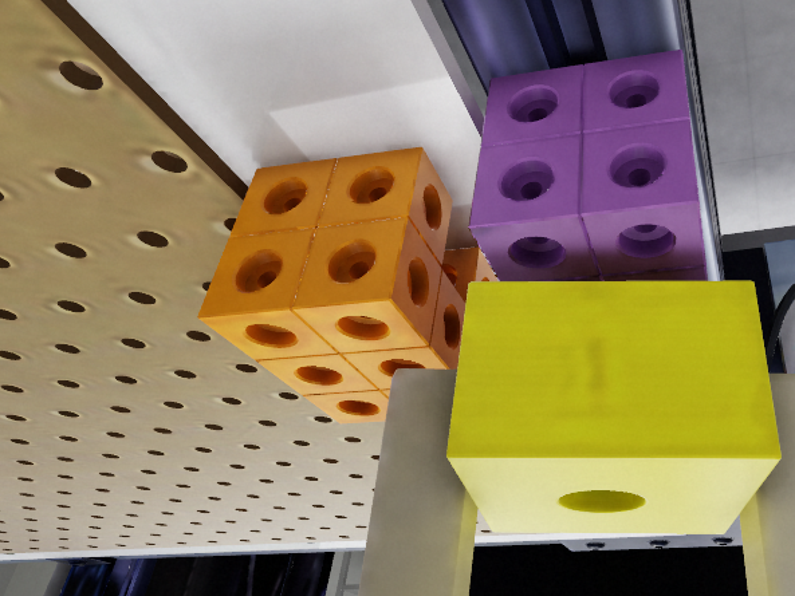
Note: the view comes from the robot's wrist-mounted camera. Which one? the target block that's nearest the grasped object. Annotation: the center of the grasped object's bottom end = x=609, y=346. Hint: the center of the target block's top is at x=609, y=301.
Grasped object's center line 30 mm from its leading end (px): x=610, y=502
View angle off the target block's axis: 59.7°
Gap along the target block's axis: 9.3 mm
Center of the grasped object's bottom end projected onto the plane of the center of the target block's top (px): x=608, y=306

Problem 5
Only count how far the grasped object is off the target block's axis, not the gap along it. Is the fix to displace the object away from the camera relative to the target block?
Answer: No

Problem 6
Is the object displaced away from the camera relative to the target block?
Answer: Yes

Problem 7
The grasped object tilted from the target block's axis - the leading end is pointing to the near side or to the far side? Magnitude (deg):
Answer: Near side, 0.9°

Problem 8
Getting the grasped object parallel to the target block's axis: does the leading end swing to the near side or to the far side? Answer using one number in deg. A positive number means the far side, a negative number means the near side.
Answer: 0.9

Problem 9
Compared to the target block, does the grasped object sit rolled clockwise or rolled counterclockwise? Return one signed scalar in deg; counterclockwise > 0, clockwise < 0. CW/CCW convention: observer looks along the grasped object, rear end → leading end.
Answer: -10.6

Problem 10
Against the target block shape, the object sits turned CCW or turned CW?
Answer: CW
